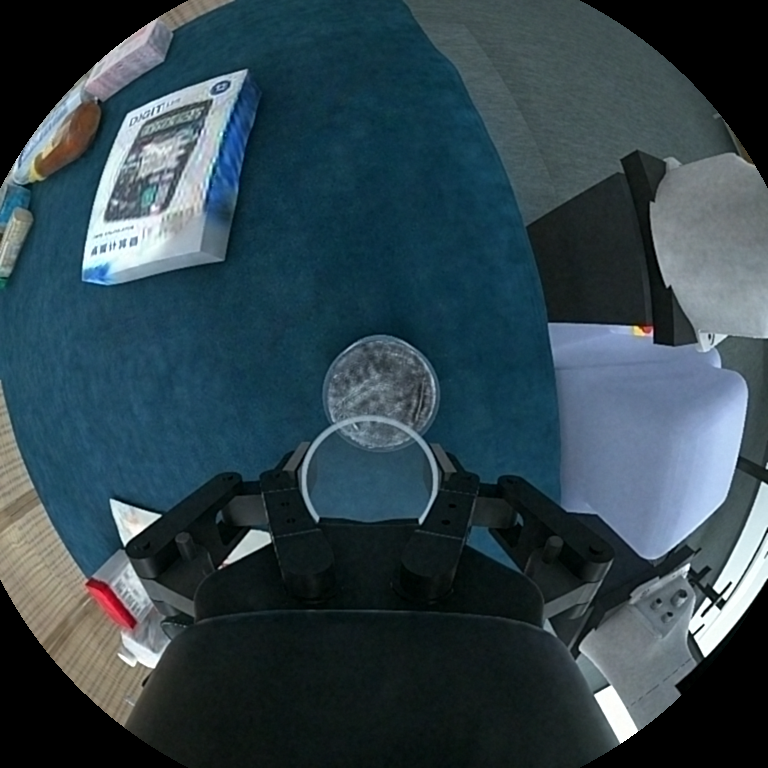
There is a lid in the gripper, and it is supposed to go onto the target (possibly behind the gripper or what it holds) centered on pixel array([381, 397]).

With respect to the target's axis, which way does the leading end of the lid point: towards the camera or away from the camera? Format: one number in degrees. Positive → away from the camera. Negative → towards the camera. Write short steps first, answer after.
If it were straight, the lid would be seen about 30° from end-on
It's seen about 15° from end-on
Its rear end leans 30 - 15 = 15° towards the camera, so its leading end points away from the camera
So: 15
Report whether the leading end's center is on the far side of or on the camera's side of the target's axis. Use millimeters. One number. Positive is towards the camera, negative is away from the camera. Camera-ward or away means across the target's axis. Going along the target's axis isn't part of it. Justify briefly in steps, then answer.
Leading end at (369, 480), target at (381, 397)
Gap along the axis ≈ 22.3 mm
Pushed straight on, it lands at (370, 459)
Its miss has a component of 61.6 px away from the camera
Scale that way ≈ 1.88 px/mm
Offset = 61.6 / 1.88 = 32.8 mm
So: -32.8
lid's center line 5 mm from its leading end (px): (369, 483)
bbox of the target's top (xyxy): [322, 338, 440, 452]
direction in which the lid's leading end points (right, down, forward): [-0.04, 0.06, 1.00]
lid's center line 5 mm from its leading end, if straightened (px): (369, 485)
